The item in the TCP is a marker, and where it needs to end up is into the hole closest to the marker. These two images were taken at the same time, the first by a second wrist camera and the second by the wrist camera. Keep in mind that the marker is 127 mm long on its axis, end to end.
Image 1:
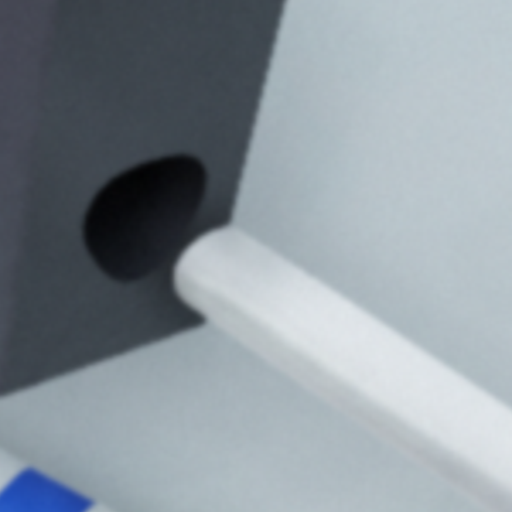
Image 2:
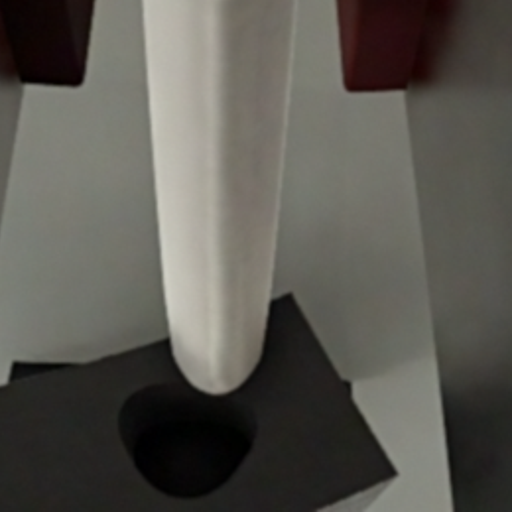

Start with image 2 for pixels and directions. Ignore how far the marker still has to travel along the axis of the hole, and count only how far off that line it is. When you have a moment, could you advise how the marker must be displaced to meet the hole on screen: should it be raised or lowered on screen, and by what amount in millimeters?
Lowered, 12 mm

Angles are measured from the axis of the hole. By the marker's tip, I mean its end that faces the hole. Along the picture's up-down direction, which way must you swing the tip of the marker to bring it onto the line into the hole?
Upward

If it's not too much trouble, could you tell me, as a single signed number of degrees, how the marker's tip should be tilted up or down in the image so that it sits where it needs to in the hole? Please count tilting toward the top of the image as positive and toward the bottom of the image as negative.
+9°

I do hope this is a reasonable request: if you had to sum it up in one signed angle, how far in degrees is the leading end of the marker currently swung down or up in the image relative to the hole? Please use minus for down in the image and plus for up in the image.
-9°

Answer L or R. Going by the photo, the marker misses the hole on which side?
R

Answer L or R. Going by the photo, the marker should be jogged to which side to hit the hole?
L
